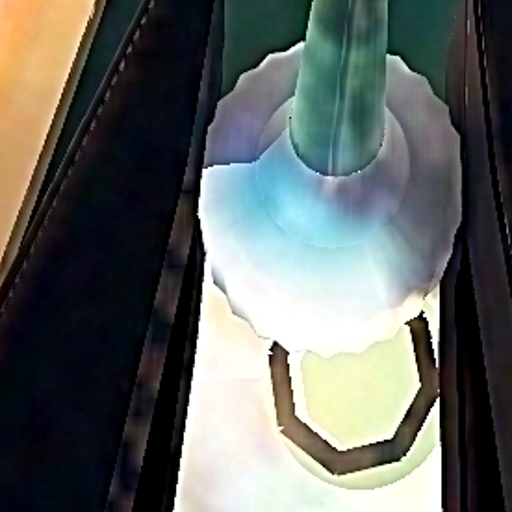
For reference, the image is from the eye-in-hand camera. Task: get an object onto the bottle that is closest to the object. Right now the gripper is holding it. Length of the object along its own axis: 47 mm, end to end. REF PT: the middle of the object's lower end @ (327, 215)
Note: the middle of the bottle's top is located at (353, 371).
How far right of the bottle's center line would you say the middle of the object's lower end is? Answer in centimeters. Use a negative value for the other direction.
-0.08

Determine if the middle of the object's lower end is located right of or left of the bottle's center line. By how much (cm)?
0.08 cm left

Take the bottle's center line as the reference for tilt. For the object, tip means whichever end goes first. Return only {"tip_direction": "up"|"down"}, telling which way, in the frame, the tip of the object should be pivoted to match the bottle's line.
{"tip_direction": "up"}

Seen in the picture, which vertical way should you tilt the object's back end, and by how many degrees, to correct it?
Down, 7°

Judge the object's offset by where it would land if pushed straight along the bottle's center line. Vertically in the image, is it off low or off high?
High

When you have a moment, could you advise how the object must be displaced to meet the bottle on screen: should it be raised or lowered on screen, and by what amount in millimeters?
Lowered, 8.2 mm

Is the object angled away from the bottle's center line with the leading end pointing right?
no
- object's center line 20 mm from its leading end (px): (337, 117)
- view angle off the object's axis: 14°
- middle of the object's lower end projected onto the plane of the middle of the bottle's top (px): (344, 241)
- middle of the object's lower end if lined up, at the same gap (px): (337, 362)
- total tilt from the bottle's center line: 9°
